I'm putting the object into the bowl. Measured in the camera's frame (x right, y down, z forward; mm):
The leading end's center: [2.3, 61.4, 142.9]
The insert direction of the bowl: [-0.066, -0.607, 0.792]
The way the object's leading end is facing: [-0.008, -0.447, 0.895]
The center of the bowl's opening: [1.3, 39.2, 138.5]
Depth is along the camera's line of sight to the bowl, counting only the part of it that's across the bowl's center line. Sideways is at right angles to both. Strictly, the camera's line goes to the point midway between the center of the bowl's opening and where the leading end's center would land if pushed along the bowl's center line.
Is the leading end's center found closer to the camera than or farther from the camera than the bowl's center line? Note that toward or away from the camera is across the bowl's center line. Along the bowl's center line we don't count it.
farther
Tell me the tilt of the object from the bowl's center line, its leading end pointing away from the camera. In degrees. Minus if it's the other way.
+11
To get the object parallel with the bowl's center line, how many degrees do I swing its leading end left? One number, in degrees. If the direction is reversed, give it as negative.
+3
